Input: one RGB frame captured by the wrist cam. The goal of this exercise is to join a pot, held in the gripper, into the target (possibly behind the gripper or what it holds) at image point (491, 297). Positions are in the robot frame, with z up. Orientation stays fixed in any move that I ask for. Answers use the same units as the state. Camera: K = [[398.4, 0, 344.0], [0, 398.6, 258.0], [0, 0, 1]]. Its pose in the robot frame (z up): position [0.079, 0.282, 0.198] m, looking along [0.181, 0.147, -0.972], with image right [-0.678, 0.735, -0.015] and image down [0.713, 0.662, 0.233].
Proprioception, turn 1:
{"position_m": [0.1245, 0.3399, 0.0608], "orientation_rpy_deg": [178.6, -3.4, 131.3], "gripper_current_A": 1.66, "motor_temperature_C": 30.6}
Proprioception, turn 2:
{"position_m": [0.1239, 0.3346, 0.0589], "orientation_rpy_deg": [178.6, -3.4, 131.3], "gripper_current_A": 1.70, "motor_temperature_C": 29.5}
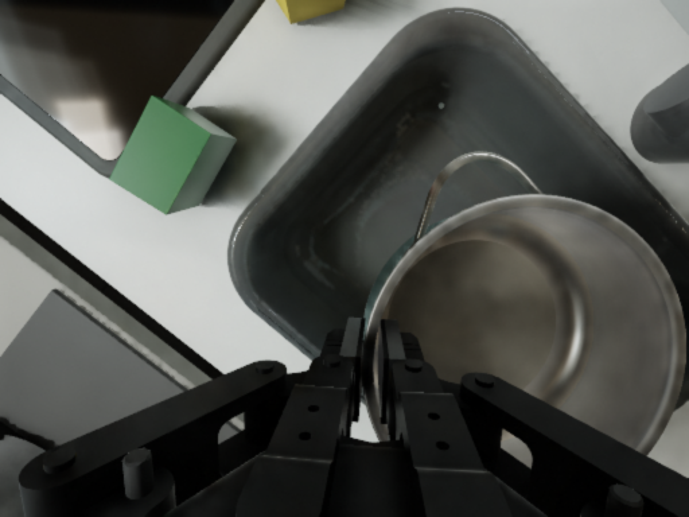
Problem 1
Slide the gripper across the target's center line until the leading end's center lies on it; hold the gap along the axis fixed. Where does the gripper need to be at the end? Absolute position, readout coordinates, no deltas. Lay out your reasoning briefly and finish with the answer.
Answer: Now at [0.1239, 0.3346, 0.0589]
Move by [-0.0163, -0.0003, 0.0000]
x: 0.1239 - 0.0163 = 0.1076
y: 0.3346 - 0.0003 = 0.3343
z: 0.0589 + 0.0000 = 0.0589
Answer: [0.1076, 0.3343, 0.0589]
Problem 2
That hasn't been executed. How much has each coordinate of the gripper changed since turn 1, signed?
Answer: [-0.0006, -0.0053, -0.0019]
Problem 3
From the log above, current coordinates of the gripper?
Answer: [0.1239, 0.3346, 0.0589]
